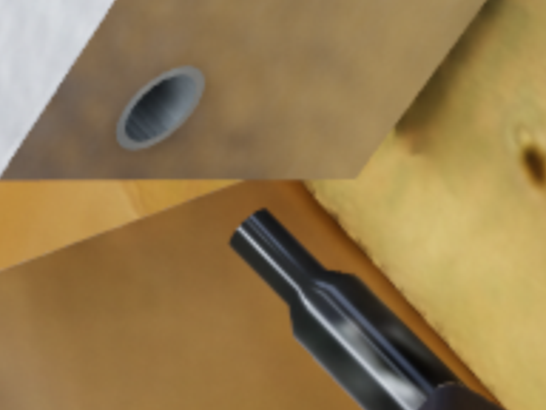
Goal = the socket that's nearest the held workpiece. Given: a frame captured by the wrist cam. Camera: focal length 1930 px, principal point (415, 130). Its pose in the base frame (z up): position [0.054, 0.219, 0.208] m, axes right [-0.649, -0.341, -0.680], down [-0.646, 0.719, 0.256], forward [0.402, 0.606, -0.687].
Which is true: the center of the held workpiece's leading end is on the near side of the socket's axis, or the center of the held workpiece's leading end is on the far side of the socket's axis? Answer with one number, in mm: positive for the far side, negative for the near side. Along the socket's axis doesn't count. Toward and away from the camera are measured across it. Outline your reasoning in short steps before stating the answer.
Leading end at (248, 227), socket at (160, 108)
Gap along the axis ≈ 23.3 mm
Pushed straight in, it lands at (127, 96)
Its miss has a component of 30.8 px to the near side
Scale that way ≈ 4.14 px/mm
Offset = 30.8 / 4.14 = 7.4 mm
Answer: -7.4
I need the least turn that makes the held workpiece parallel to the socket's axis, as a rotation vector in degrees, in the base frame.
[0, 7, 5]
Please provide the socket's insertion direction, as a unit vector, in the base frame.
[1.00, 0.00, 0.00]
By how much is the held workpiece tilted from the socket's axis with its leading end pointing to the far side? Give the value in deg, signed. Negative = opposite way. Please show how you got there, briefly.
If it were straight, the held workpiece would be seen about 65° from end-on
It's seen about 74° from end-on
Its rear end leans 74 - 65 = 9° to the far side, so its leading end points to the near side
Answer: -9
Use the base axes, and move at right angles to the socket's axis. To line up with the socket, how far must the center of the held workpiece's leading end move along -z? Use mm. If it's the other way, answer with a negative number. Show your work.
Move right ≈ 2.0 mm, along [0.00, -0.68, -0.73]
Move to the far side ≈ 7.4 mm, along [0.00, 0.73, -0.68]
z: 2.0 × -0.73 + 7.4 × -0.68 = -6.5 mm
Answer: 6.5
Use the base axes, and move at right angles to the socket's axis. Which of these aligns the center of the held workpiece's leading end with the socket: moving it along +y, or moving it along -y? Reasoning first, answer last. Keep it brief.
Move right ≈ 2.0 mm, along [0.00, -0.68, -0.73]
Move to the far side ≈ 7.4 mm, along [0.00, 0.73, -0.68]
y: 2.0 × -0.68 + 7.4 × 0.73 = 4.0 mm
Answer: +y
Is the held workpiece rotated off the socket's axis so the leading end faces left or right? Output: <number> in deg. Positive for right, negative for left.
-2
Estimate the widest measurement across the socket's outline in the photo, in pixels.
87
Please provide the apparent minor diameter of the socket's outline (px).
43
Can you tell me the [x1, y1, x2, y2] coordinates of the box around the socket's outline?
[125, 74, 195, 141]
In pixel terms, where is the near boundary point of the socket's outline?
(146, 92)
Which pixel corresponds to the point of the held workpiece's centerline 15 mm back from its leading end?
(337, 319)
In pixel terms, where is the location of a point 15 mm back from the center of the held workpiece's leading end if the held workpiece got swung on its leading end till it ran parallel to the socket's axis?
(331, 317)
